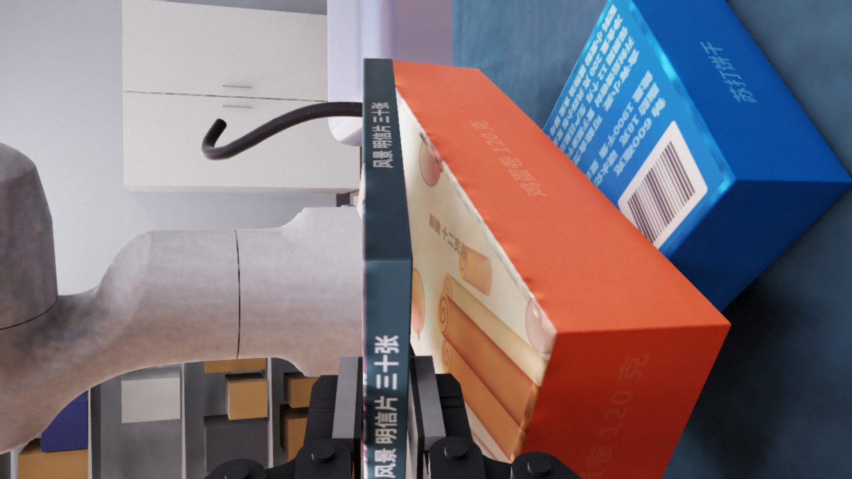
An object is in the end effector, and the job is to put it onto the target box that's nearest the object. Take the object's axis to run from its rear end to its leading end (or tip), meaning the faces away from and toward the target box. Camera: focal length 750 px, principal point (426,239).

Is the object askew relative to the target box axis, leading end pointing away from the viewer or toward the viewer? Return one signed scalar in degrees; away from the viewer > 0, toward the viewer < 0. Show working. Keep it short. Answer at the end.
Leading end at (397,260)
10 mm back along its center line: (368,260)
If it were straight, that would be at (369,260)
The difference has a component of 1.6 px away from the viewer
At about 0.69 px/mm, that's 1.6 / 0.69 = 2.3 mm
Its rear end leans asin(2.3 / 10) = 13° that way, so its leading end points toward the viewer
=> -13
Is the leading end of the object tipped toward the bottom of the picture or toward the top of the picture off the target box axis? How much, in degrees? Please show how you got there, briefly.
Leading end at (397,260)
10 mm back along its center line: (368,260)
If it were straight, that would be at (369,260)
The difference has a component of 0.2 px toward the top of the picture
At about 2.88 px/mm, that's 0.2 / 2.88 = 0.1 mm
Its rear end leans asin(0.1 / 10) = 1° that way, so its leading end points toward the bottom of the picture
=> 1 deg down
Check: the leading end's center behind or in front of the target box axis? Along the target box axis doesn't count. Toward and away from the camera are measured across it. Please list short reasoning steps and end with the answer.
Leading end at (397,260), target box at (419,248)
Gap along the axis ≈ 22.6 mm
Pushed straight on, it lands at (458,259)
Its miss has a component of 38.3 px toward the viewer
Scale that way ≈ 0.84 px/mm
Offset = 38.3 / 0.84 = 45.6 mm
=> In front
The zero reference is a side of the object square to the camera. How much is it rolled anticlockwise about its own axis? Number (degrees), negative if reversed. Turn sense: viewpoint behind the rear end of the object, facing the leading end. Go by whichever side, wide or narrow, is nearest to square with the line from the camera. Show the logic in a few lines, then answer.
Across its leading end, its midline runs from (395,366) to (400,131)
Square to the camera, that would run from (398,400) to (396,122)
So it's rolled about 33° clockwise
=> -33
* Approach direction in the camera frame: [0.95, -0.01, 0.31]
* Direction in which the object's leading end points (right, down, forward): [1.00, -0.01, 0.08]
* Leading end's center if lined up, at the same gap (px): (366,249)
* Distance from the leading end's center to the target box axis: 46.1 mm
